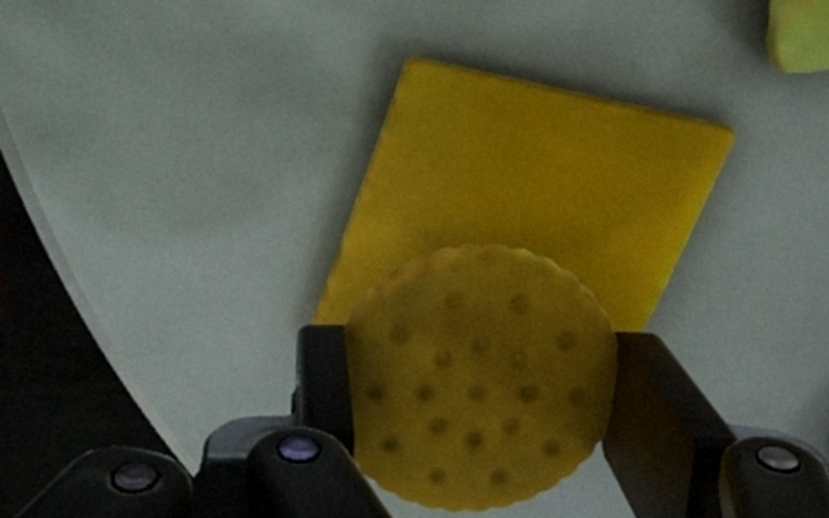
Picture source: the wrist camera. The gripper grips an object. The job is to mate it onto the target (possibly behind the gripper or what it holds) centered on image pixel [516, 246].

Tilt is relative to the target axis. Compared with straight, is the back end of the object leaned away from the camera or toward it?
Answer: Toward the camera

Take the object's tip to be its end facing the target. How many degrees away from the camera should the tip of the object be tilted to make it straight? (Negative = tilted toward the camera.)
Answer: -8°

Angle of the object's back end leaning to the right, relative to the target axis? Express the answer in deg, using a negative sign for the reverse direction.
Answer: 0

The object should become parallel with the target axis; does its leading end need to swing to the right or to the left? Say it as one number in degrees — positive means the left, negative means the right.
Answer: 0
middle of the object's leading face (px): [471, 376]
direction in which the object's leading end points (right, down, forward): [-0.04, -0.35, 0.94]
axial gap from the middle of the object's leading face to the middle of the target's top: 31.1 mm
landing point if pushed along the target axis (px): [440, 268]
